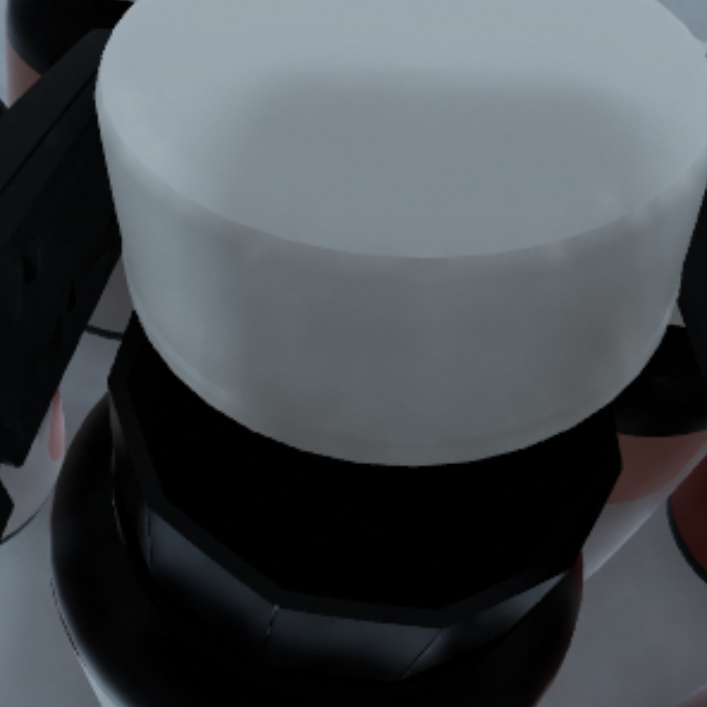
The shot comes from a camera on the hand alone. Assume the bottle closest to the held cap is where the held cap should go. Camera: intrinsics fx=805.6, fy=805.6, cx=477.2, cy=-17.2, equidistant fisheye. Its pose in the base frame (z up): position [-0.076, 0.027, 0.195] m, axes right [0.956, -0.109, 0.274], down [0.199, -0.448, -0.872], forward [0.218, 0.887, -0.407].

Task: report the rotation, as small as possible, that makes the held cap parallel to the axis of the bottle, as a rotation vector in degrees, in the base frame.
[1, 11, 0]
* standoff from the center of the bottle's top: 6.0 mm
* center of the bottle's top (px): (376, 386)
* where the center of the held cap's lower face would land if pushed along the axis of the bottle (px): (388, 273)
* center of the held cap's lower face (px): (403, 227)
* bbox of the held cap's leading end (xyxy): [126, 81, 676, 466]

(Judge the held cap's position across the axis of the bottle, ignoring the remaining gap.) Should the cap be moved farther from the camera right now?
No

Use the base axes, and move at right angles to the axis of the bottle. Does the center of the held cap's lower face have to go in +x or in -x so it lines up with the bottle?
-x

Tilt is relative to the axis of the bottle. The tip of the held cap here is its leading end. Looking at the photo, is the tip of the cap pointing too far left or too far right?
It's pointing too far right.

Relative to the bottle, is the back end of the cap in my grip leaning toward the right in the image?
No

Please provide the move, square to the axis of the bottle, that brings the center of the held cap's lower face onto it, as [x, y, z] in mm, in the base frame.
[-1.4, -13.0, 0.0]
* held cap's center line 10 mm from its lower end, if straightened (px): (431, 139)

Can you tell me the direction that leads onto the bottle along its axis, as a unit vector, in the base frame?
[0.00, 0.00, -1.00]
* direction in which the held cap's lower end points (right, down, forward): [-0.08, 0.90, 0.42]
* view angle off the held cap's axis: 47.4 deg
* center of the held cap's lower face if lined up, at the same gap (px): (391, 342)

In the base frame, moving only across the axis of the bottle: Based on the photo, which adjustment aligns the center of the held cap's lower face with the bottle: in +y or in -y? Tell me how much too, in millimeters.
13.0 mm -y
